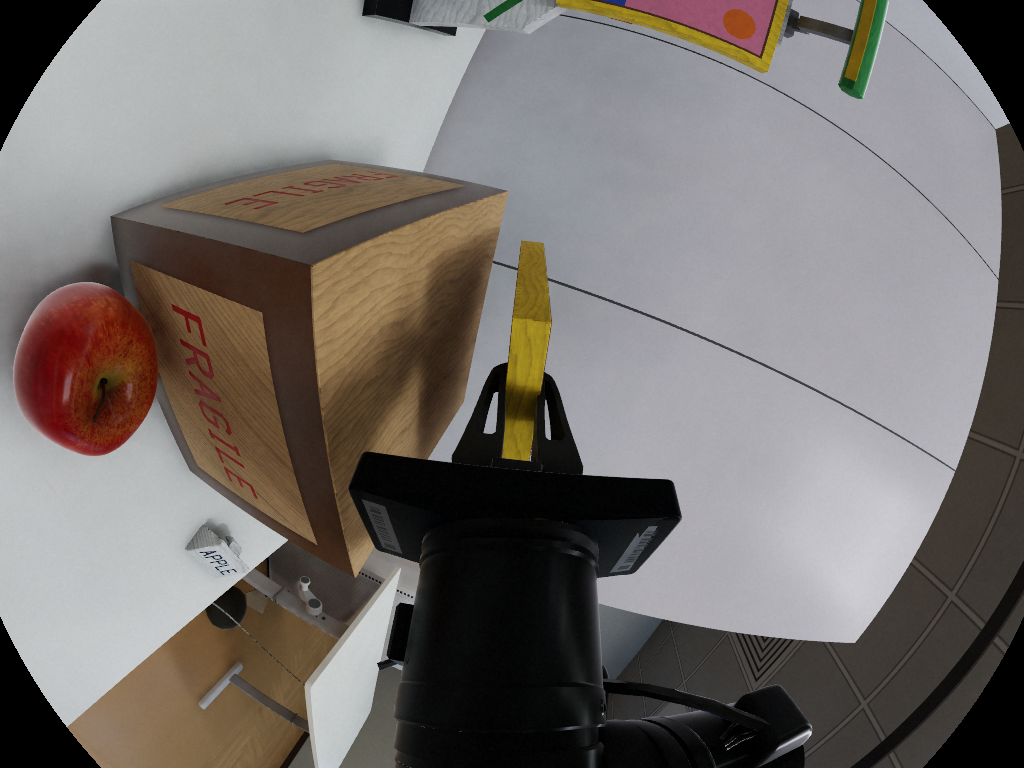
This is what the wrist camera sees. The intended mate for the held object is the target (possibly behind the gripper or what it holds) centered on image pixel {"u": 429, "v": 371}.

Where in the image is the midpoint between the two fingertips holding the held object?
(522, 373)
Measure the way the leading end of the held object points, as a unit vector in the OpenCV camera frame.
[-0.99, -0.10, -0.01]
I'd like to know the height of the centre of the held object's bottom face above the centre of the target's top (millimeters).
46.5 mm
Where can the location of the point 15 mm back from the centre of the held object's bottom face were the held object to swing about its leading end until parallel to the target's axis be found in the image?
(527, 400)
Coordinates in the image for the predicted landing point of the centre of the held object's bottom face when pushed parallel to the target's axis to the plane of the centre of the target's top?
(440, 369)
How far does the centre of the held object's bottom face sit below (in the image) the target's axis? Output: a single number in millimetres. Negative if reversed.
-3.5
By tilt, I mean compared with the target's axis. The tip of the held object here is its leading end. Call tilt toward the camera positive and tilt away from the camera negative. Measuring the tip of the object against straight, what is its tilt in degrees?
+5°
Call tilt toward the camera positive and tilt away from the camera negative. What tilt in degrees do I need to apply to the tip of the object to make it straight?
-5°
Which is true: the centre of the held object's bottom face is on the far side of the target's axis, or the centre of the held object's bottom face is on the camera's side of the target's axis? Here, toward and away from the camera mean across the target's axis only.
Far side
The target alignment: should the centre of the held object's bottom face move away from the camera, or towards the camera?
Towards
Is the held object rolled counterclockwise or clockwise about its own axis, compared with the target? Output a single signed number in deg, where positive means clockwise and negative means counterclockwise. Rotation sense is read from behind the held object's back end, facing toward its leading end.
1
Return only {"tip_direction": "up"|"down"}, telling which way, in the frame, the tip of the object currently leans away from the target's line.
{"tip_direction": "down"}
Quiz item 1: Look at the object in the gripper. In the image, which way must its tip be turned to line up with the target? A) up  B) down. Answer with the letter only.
A
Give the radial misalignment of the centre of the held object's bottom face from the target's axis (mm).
24.6 mm
